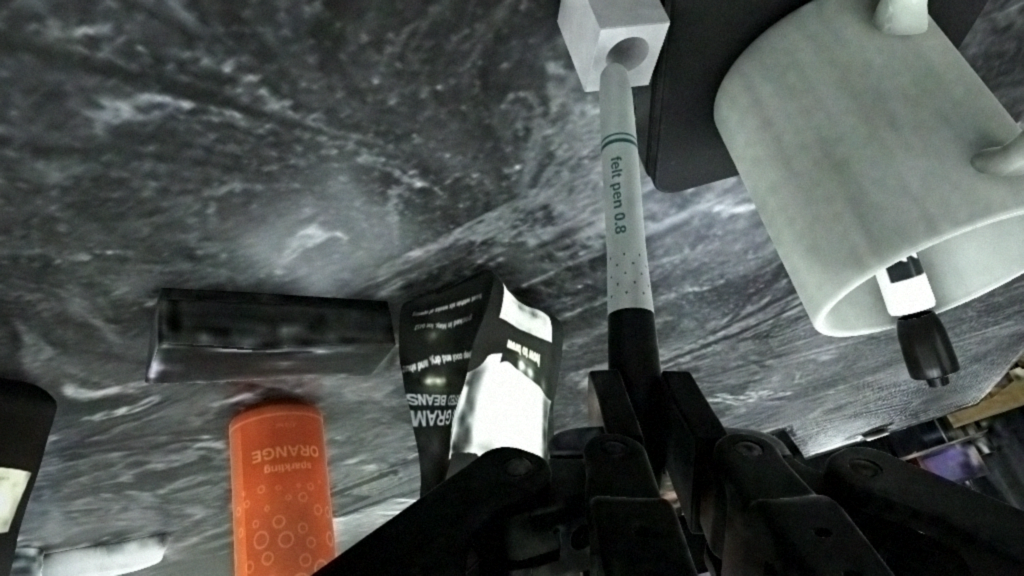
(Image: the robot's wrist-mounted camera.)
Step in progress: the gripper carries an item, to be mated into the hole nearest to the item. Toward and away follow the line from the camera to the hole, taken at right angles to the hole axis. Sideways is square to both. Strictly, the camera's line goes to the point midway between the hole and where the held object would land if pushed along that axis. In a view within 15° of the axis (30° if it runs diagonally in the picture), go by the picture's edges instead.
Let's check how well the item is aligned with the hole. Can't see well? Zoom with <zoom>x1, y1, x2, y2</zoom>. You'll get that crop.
<zoom>540, 0, 720, 180</zoom>
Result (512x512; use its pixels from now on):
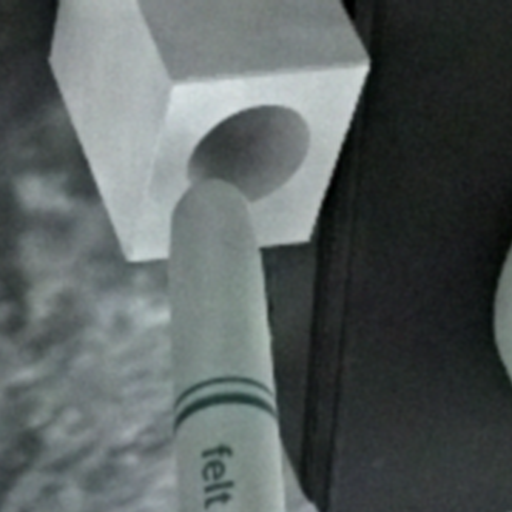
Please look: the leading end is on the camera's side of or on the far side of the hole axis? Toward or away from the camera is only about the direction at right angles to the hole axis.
camera's side
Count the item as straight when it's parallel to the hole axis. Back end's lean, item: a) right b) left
b
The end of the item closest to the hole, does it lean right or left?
It leans right.
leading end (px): [209, 194]
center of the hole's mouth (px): [248, 157]
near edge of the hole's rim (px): [230, 115]
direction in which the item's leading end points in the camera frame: [0.01, -0.91, 0.42]
